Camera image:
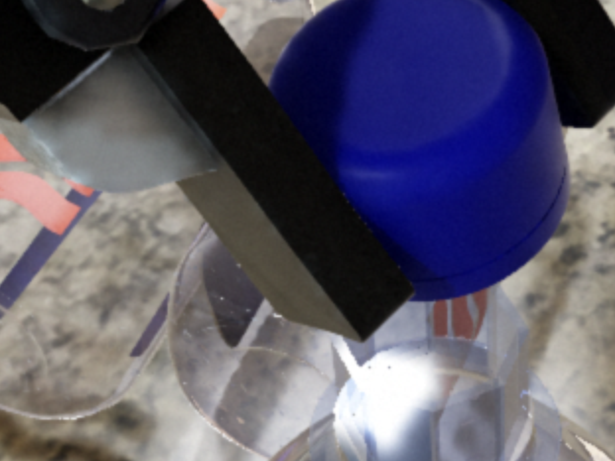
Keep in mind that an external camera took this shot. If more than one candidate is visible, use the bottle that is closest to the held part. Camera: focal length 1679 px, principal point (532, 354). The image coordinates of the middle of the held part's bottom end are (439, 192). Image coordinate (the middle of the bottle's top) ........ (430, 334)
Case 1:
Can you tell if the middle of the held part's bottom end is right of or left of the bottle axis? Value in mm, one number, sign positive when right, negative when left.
1.8
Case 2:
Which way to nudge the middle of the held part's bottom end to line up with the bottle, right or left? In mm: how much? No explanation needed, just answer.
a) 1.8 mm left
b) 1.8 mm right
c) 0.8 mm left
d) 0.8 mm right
a
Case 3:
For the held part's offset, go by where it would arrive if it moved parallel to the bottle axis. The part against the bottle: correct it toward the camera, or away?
away
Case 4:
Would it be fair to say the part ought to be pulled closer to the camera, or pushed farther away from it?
pushed
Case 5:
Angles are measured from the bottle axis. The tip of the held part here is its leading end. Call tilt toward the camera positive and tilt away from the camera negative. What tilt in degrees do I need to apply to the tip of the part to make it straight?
+8°
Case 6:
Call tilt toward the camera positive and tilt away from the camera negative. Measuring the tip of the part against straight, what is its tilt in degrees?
-8°
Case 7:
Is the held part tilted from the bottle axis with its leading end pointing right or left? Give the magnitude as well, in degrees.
10° right
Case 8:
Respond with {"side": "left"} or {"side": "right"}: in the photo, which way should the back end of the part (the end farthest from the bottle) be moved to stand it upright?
{"side": "right"}
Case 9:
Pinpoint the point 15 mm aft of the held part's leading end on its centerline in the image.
(409, 103)
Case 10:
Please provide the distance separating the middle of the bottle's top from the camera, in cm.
20.3 cm
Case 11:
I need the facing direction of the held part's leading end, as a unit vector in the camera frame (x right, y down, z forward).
[0.15, 0.53, 0.84]
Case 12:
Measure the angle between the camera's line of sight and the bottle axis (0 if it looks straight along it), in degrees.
41
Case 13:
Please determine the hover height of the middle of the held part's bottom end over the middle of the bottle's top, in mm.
24.4
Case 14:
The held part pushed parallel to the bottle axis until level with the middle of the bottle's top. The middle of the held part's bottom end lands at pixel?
(445, 338)
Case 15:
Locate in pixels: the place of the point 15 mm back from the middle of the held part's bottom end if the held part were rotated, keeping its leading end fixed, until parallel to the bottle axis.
(434, 87)
